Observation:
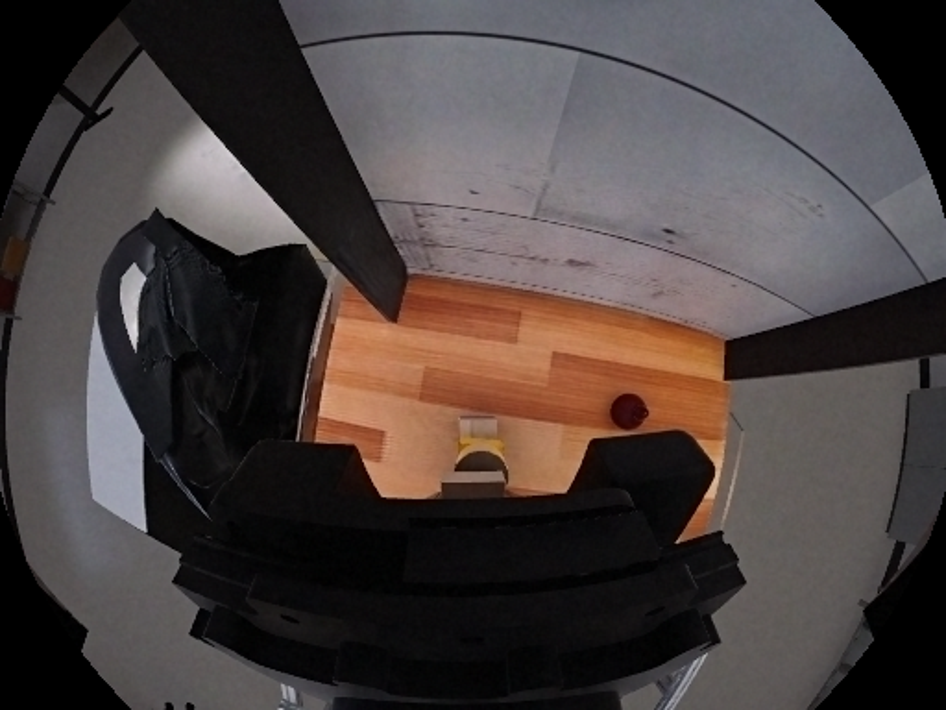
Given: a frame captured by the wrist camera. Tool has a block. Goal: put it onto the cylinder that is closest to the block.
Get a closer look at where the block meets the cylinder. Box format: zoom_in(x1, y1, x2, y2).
zoom_in(390, 420, 580, 610)
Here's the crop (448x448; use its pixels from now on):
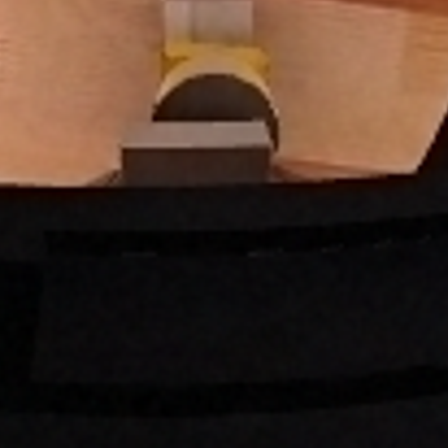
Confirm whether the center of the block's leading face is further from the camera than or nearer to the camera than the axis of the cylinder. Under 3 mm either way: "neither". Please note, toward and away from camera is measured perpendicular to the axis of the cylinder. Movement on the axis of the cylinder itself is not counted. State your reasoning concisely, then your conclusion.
Leading end at [195, 184], cylinder at [215, 136]
Gap along the axis ≈ 13.5 mm
Pushed straight on, it lands at [195, 167]
Its miss has a component of 30.4 px further from the camera
Scale that way ≈ 4.12 px/mm
Offset = 30.4 / 4.12 = 7.4 mm
=> Further
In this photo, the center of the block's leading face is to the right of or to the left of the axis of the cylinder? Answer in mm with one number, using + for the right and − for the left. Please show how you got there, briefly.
Leading end at [195, 184], cylinder at [215, 136]
Gap along the axis ≈ 13.5 mm
Pushed straight on, it lands at [195, 167]
Its miss has a component of 20.3 px to the left
Scale that way ≈ 4.37 px/mm
Offset = 20.3 / 4.37 = 4.6 mm
=> -4.6
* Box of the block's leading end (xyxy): [123, 119, 265, 243]
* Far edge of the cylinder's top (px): [216, 198]
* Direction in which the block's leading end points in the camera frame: [-0.02, 0.00, 1.00]
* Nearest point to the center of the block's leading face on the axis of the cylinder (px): [216, 151]
